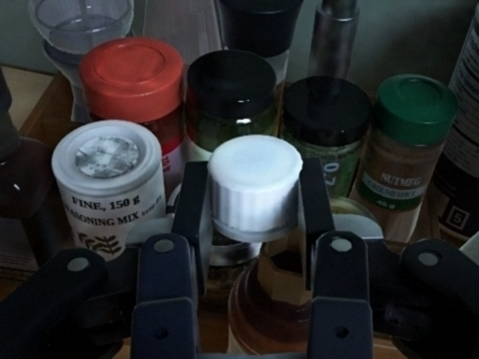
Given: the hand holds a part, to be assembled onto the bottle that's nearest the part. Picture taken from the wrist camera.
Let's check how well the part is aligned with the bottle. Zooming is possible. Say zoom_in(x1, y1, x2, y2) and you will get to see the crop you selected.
zoom_in(90, 99, 350, 359)
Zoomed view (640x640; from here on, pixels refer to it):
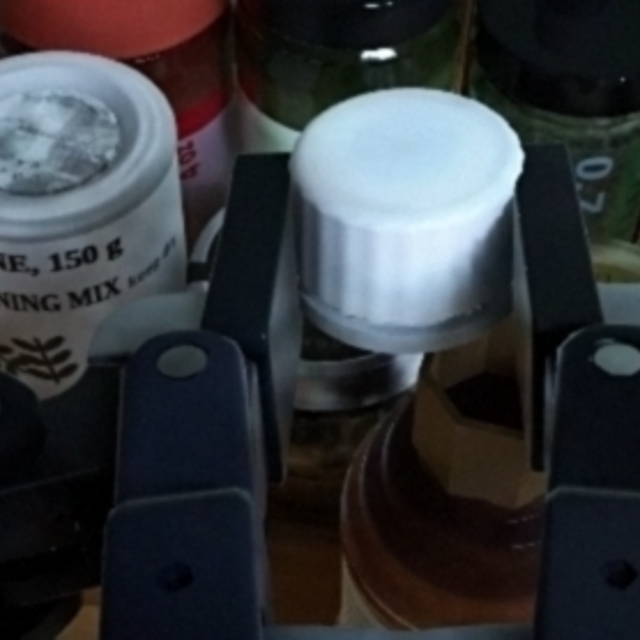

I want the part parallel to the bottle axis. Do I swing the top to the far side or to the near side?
Near side

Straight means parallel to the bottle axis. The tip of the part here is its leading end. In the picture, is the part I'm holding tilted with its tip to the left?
No

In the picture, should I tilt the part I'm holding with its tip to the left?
Yes
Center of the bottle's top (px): (509, 363)
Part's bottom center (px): (408, 271)
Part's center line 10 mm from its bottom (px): (406, 210)
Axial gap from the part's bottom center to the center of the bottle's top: 0.0165 m
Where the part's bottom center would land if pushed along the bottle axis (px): (402, 351)
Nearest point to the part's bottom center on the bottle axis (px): (522, 283)
